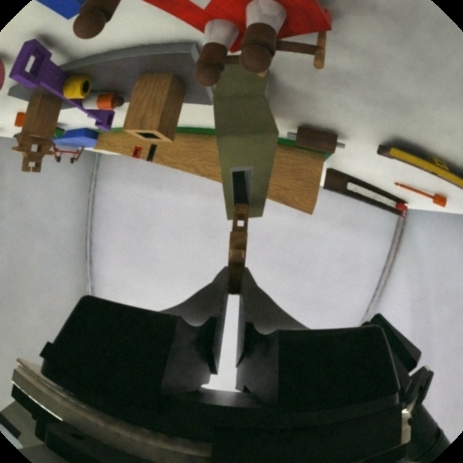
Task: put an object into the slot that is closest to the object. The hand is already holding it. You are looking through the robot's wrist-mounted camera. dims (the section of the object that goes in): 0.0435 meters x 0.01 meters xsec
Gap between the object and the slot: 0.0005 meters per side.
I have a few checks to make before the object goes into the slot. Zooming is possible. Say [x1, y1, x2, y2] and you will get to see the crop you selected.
[120, 130, 320, 330]
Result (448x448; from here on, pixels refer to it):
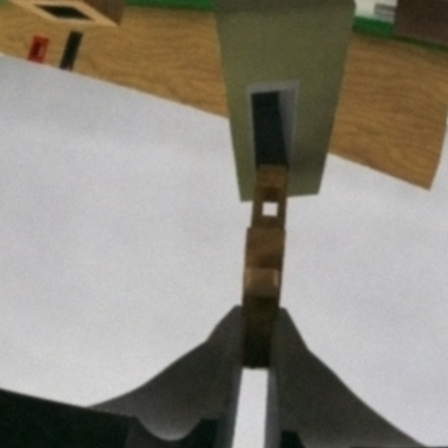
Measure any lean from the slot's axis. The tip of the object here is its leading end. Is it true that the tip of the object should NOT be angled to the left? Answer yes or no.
no
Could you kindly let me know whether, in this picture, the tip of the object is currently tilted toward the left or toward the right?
The tip is tilted toward the right.
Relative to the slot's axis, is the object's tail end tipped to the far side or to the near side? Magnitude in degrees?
far side, 1°
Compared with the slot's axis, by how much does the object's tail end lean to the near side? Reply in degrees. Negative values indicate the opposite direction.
-1
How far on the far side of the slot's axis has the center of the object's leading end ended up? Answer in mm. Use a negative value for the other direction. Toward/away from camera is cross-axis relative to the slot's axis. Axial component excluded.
16.8
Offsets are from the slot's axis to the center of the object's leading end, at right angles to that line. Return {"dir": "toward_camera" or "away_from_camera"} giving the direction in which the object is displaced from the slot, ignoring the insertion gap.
{"dir": "away_from_camera"}
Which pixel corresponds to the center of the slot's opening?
(272, 138)
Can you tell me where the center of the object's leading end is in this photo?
(272, 172)
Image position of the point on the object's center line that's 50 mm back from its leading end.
(259, 332)
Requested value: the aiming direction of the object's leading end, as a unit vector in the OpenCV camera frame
[0.09, -0.94, 0.32]
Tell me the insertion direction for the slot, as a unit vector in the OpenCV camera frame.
[-0.10, -0.93, 0.36]
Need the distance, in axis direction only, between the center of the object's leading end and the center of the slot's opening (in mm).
2.2 mm
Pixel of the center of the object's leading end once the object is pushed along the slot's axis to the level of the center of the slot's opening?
(271, 166)
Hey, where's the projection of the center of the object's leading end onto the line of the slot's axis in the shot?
(273, 145)
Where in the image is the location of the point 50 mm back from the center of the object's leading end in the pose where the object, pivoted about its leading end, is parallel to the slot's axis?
(292, 330)
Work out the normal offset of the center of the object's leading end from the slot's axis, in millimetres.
16.9 mm
